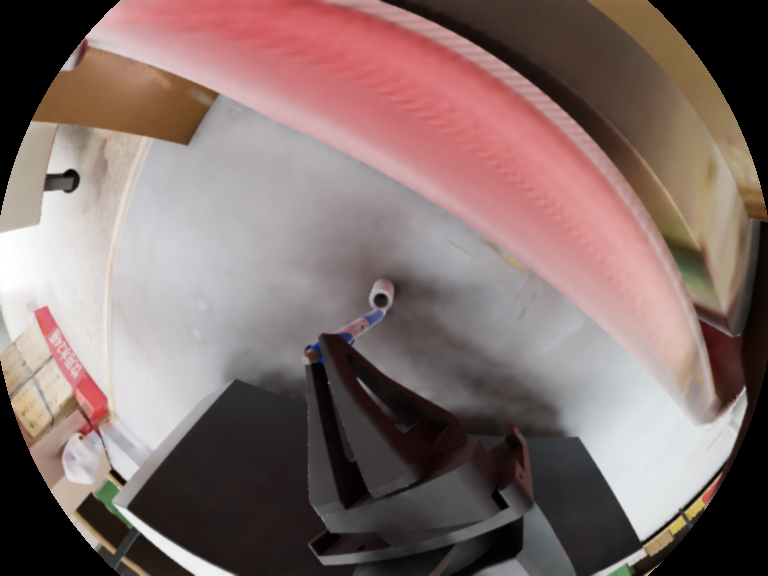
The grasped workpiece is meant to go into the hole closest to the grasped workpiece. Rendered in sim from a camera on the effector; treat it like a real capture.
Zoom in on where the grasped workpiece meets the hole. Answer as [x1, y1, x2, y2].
[330, 260, 430, 360]
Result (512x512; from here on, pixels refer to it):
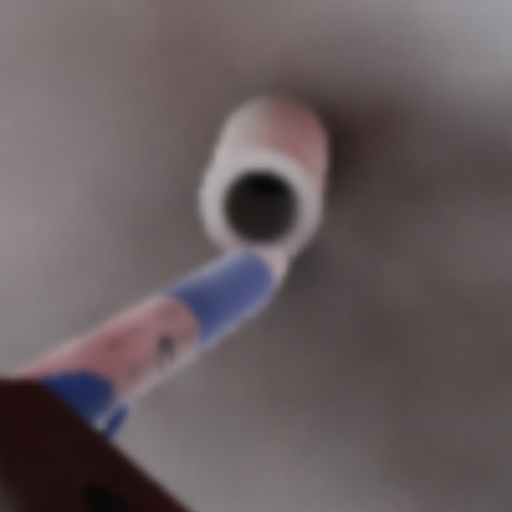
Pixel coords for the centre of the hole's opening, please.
[260, 206]
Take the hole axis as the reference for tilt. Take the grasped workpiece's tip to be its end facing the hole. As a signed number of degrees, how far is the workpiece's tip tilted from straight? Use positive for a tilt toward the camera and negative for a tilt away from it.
-8°
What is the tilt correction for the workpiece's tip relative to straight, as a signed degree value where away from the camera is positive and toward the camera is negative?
-8°
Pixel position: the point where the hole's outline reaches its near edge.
[267, 172]
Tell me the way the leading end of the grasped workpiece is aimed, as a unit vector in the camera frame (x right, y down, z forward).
[0.25, -0.08, 0.97]
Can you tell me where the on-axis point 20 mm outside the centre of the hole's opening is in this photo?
[251, 244]
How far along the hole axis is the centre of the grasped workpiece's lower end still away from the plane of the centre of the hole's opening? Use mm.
Hard to tell from this far: about 0 to 11 mm. A closer look would help.
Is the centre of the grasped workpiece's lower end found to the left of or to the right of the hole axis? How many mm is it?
Right, 4.9 mm
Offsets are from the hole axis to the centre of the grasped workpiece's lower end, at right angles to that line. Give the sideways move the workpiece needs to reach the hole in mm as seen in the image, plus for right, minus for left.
-4.9 mm
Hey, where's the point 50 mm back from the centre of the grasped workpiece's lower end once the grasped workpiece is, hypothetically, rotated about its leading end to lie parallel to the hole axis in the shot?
[255, 379]
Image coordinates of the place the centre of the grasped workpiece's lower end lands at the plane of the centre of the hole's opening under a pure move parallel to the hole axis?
[278, 255]
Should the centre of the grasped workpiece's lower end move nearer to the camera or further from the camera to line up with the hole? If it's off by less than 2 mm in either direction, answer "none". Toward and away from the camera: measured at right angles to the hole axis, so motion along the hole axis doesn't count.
Nearer
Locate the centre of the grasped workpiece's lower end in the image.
[277, 260]
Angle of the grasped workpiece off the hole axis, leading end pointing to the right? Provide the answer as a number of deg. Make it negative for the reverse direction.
+13
